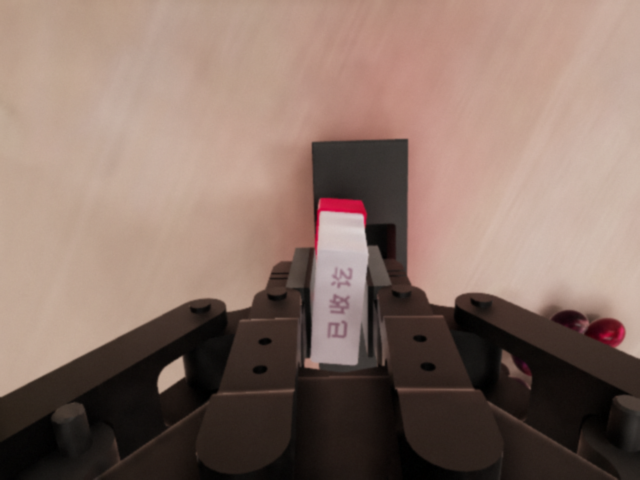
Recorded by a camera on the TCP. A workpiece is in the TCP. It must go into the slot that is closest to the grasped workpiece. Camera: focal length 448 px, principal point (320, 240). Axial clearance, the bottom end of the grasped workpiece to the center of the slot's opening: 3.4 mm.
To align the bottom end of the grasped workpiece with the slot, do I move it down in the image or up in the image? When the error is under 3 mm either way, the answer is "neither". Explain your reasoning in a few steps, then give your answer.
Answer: Leading end at (336, 244), slot at (372, 271)
Gap along the axis ≈ 3.4 mm
Pushed straight in, it lands at (336, 242)
Its miss has a component of 28.3 px up in the image
Scale that way ≈ 2.32 px/mm
Offset = 28.3 / 2.32 = 12.2 mm
Answer: Down
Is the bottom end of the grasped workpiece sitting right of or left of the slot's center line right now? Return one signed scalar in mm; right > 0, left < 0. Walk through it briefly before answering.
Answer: Leading end at (336, 244), slot at (372, 271)
Gap along the axis ≈ 3.4 mm
Pushed straight in, it lands at (336, 242)
Its miss has a component of 35.9 px left
Scale that way ≈ 2.39 px/mm
Offset = 35.9 / 2.39 = 15.0 mm
Answer: -15.0
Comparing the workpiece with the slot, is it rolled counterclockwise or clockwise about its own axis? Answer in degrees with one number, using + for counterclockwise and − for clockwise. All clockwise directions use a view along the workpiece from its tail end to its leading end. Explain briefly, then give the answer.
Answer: Across its leading end, its midline runs from (315, 242) to (358, 246)
Matched to the slot, that would run from (315, 244) to (358, 243)
So it's rolled about 6° clockwise
Answer: -6
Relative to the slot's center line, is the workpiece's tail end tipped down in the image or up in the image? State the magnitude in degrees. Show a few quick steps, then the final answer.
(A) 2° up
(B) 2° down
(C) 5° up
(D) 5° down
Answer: Leading end at (336, 244)
50 mm back along its center line: (338, 290)
If it were straight, that would be at (339, 277)
The difference has a component of 12.9 px down in the image
At about 3.2 px/mm, that's 12.9 / 3.2 = 4.0 mm
Its tail end leans asin(4.0 / 50) = 5° that way, so its leading end points up in the image
Answer: D
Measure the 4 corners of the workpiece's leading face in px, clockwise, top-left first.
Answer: (319, 196), (363, 200), (353, 289), (312, 285)
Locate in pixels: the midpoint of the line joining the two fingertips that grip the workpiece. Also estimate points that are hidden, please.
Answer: (337, 280)
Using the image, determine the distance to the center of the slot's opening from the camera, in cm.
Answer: 19.1 cm
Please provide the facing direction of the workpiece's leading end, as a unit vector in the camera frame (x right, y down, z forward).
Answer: [0.03, -0.27, 0.96]
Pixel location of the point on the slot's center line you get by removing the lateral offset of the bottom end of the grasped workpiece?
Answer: (373, 273)
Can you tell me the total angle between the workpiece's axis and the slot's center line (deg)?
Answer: 5°
